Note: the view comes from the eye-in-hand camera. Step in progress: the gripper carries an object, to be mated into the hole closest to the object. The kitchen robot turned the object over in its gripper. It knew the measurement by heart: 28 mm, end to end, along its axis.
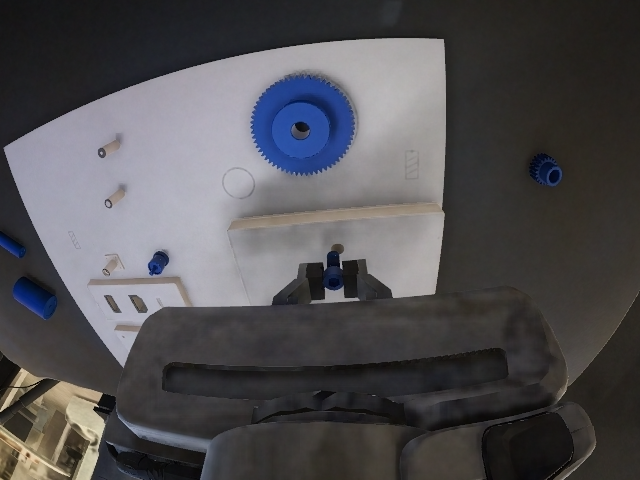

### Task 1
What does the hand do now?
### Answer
Shift the object 3 mm to the right and 2 mm away from the viewer. Then push it straight in.
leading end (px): (333,255)
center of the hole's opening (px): (337,249)
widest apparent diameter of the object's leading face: 13 px
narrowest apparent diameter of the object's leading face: 10 px
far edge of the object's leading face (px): (333,260)
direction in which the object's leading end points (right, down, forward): [0.04, -0.54, 0.84]
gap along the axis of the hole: 10 mm
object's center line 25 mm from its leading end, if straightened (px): (333,279)
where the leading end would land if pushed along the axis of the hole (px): (333,247)
